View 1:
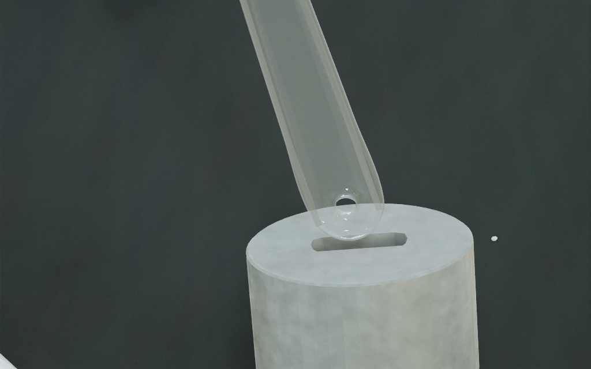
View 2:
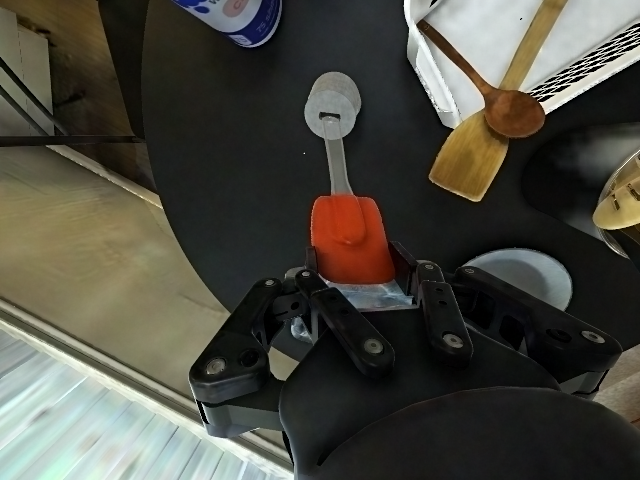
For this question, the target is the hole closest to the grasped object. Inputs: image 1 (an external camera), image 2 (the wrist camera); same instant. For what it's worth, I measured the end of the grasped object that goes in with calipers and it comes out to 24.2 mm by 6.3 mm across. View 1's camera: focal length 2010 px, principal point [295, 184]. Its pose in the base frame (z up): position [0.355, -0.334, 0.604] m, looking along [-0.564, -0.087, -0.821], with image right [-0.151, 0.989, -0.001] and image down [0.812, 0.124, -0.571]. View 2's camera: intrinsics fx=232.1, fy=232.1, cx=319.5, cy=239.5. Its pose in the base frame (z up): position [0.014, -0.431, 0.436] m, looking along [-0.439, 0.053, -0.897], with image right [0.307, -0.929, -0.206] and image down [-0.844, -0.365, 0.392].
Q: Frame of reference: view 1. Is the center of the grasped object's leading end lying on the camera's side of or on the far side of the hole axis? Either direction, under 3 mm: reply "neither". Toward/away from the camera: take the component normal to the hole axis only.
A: neither
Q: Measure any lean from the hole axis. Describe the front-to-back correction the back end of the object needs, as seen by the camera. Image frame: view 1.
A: Leaning away from the camera
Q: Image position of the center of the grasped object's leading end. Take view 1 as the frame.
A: [358, 237]
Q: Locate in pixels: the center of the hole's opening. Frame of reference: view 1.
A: [359, 241]
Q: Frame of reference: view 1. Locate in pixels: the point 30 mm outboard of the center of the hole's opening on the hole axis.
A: [352, 148]
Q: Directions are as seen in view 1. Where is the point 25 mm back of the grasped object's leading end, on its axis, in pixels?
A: [334, 169]
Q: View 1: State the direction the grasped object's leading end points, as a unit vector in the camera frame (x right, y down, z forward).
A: [0.30, 0.82, 0.49]
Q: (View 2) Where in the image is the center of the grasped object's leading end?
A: [329, 117]
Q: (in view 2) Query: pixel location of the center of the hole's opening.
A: [329, 117]
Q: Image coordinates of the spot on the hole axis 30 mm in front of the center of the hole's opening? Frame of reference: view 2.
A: [325, 131]
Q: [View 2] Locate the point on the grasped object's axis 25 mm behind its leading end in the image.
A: [331, 126]
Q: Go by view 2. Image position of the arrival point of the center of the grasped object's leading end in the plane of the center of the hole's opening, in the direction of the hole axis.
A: [329, 117]
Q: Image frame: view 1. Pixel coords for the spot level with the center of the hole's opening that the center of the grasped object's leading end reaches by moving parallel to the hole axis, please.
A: [358, 241]
